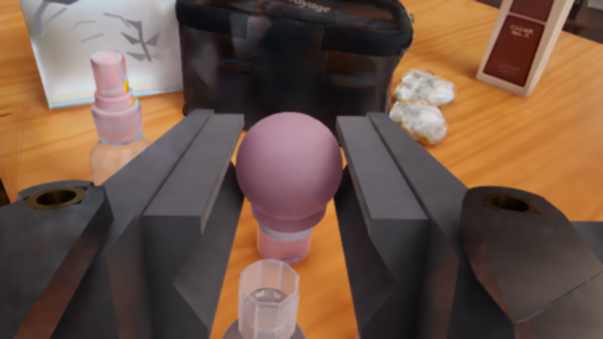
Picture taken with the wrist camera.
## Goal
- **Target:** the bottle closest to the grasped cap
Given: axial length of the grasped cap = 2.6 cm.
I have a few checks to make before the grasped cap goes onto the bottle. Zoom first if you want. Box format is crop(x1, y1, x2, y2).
crop(130, 29, 440, 339)
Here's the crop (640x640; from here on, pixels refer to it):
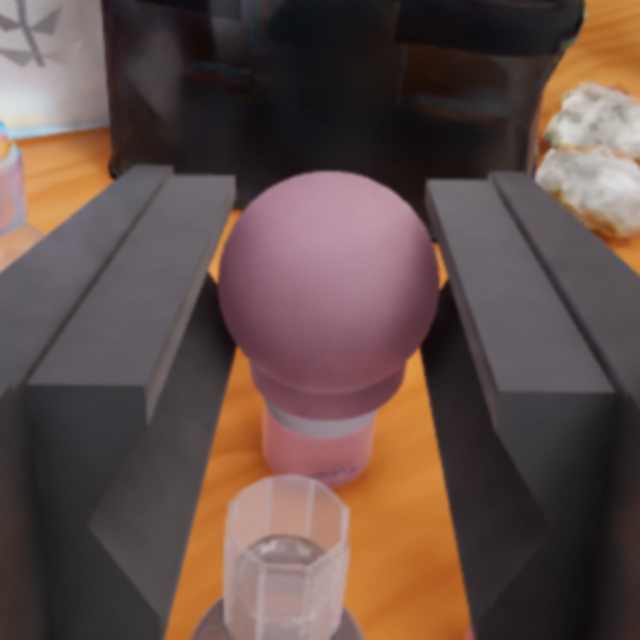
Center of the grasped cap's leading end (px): (327, 364)
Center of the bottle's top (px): (288, 520)
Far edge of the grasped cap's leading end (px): (331, 314)
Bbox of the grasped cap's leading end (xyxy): [249, 314, 405, 421]
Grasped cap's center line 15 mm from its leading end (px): (329, 268)
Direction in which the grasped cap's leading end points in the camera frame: [-0.03, 0.78, 0.63]
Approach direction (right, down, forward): [-0.09, 0.79, 0.60]
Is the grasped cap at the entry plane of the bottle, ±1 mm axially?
No
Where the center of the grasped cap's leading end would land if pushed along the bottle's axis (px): (312, 515)
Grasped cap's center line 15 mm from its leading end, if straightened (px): (337, 267)
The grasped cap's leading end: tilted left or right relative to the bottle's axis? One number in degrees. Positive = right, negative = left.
4
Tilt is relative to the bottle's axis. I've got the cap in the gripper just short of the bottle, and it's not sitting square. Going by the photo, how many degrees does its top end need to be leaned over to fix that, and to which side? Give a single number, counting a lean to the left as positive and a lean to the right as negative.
-4°
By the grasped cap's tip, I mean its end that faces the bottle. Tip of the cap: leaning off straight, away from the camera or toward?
Away
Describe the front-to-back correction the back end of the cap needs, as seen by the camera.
Leaning away from the camera
